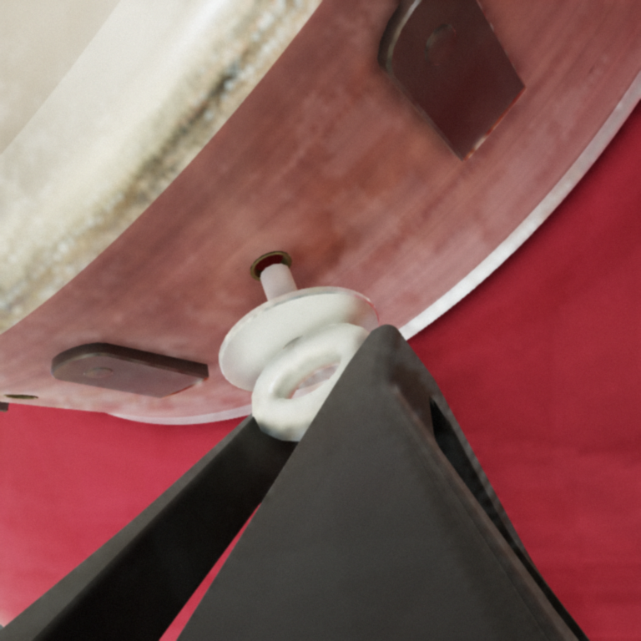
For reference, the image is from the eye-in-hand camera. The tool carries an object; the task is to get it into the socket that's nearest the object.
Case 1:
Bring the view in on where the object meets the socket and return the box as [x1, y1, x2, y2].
[160, 240, 360, 440]
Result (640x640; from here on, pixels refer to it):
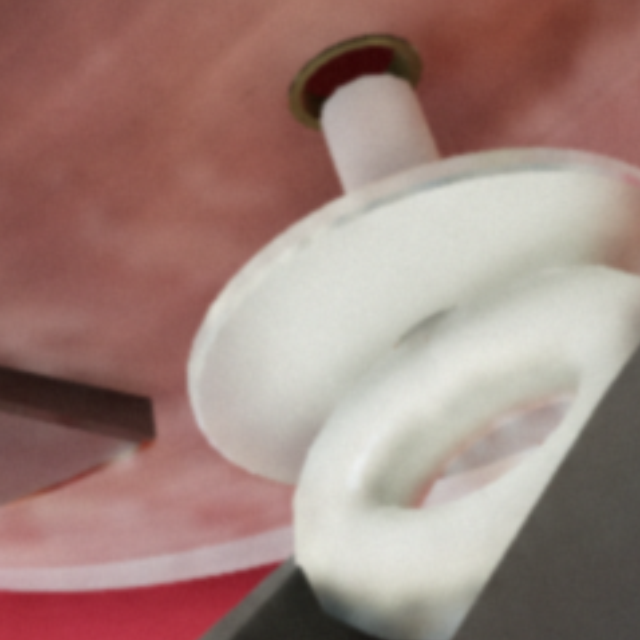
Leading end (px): [368, 109]
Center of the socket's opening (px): [356, 87]
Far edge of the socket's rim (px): [369, 116]
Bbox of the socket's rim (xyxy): [303, 49, 408, 123]
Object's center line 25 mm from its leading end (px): [505, 481]
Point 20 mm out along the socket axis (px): [483, 380]
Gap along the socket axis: 1.6 mm
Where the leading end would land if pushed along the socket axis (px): [358, 86]
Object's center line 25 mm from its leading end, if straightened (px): [533, 491]
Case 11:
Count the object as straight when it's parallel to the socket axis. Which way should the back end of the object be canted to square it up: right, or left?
It should be canted right.
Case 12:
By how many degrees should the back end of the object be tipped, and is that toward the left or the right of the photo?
2°, toward the right.
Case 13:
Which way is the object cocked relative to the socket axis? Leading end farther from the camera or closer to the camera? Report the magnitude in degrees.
Farther, 5°
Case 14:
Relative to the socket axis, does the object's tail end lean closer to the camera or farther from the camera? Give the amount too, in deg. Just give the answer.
Closer, 5°
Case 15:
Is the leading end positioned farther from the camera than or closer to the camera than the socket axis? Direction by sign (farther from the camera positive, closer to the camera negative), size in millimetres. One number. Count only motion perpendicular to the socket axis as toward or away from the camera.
0.1
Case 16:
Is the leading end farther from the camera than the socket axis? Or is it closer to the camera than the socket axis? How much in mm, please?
Farther, 0.1 mm
